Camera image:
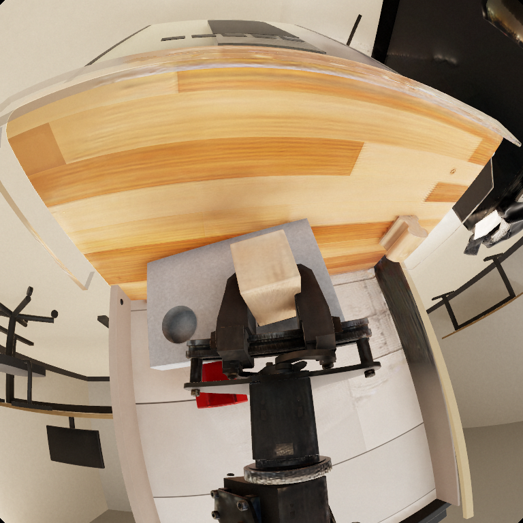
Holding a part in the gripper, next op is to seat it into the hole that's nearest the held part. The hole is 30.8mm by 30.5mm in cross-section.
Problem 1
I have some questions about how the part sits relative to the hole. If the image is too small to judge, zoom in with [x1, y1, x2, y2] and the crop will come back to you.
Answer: [210, 220, 340, 350]
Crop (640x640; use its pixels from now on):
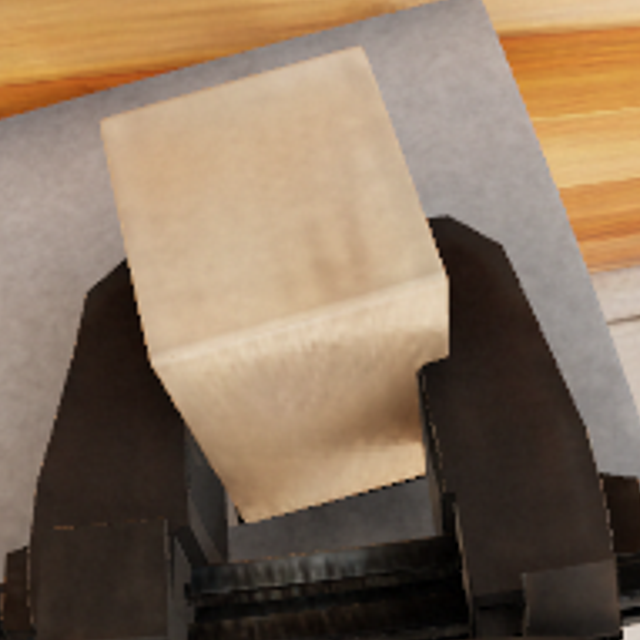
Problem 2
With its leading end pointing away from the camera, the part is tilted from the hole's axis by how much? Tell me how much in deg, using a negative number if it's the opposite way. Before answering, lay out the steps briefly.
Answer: Leading end at [321, 403]
50 mm back along its center line: [276, 243]
If it were straight, that would be at [269, 249]
The difference has a component of 3.1 px farther from the camera
At about 8.33 px/mm, that's 3.1 / 8.33 = 0.4 mm
Its rear end leans asin(0.4 / 50) = 0° that way
Answer: 0
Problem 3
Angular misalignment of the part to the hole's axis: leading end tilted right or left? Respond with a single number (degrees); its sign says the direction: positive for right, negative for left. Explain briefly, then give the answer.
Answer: Leading end at [321, 403]
50 mm back along its center line: [276, 243]
If it were straight, that would be at [269, 249]
The difference has a component of 8.8 px right
At about 9.4 px/mm, that's 8.8 / 9.4 = 0.9 mm
Its rear end leans asin(0.9 / 50) = 1° that way, so its leading end points left
Answer: -1
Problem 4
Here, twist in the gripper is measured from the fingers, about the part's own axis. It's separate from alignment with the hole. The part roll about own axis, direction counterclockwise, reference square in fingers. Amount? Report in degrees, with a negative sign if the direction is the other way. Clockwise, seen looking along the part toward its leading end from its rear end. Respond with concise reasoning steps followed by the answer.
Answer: Across its leading end, its midline runs from [223, 430] to [418, 374]
Square in the fingers, that would run from [220, 415] to [422, 389]
So it's rolled about 9° counterclockwise
Answer: +9
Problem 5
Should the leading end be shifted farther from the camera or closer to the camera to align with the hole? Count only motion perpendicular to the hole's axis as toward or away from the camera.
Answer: farther
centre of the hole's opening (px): [308, 403]
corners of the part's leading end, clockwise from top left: [201, 339], [390, 286], [448, 468], [246, 525]
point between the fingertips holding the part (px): [301, 291]
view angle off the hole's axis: 20 degrees
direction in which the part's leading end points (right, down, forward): [0.14, 0.48, 0.86]
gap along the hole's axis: 3.1 mm
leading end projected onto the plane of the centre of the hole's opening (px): [323, 410]
